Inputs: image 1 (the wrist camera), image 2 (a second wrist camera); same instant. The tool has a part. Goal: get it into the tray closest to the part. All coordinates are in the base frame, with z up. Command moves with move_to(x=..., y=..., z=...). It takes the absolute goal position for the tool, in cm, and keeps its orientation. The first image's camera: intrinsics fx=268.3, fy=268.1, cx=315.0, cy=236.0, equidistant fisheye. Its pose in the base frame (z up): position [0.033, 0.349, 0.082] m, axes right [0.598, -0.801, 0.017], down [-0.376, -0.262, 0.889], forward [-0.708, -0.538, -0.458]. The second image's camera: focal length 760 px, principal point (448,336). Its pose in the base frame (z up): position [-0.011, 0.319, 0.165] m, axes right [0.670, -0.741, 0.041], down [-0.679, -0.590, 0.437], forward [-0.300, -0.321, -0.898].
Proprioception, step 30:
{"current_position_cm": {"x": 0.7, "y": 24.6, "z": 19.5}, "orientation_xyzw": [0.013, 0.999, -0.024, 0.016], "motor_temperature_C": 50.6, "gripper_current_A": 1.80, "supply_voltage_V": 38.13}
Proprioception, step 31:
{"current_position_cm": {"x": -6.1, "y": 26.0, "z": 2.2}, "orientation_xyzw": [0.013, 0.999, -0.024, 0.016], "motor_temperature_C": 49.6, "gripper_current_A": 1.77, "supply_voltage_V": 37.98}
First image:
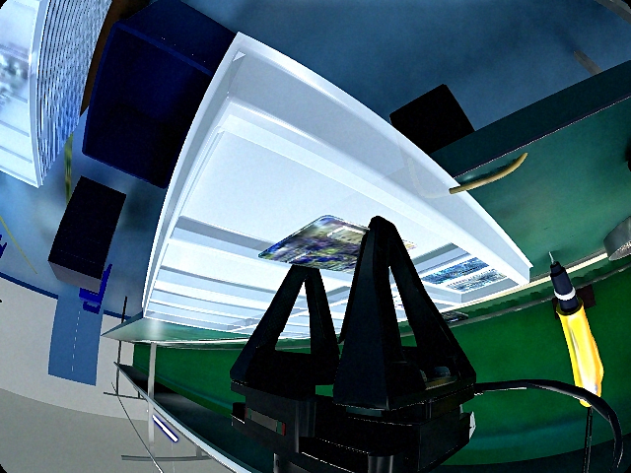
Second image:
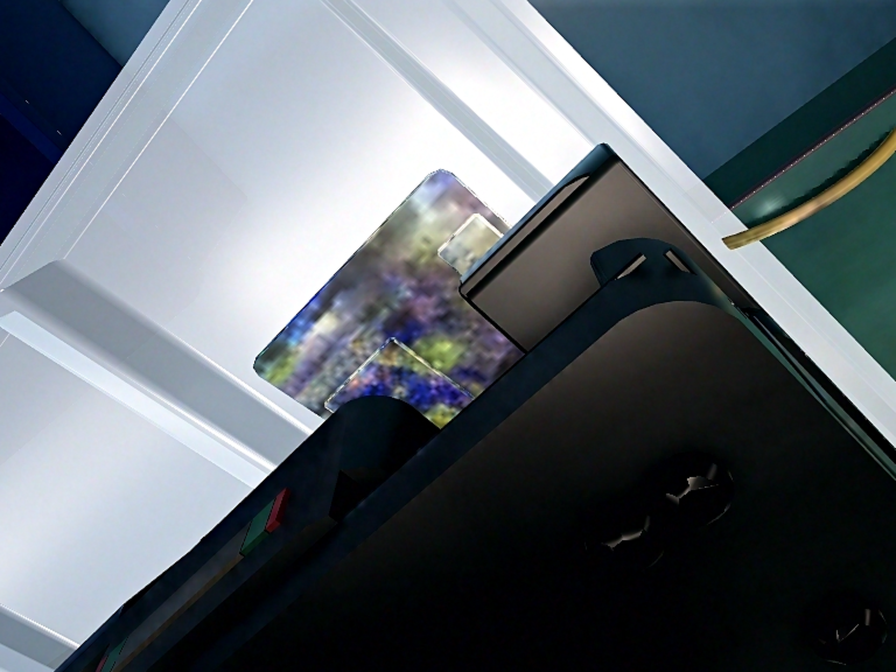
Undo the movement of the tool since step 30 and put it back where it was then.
move_to(x=0.7, y=24.6, z=19.5)

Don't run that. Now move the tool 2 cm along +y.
move_to(x=-6.1, y=28.0, z=2.2)
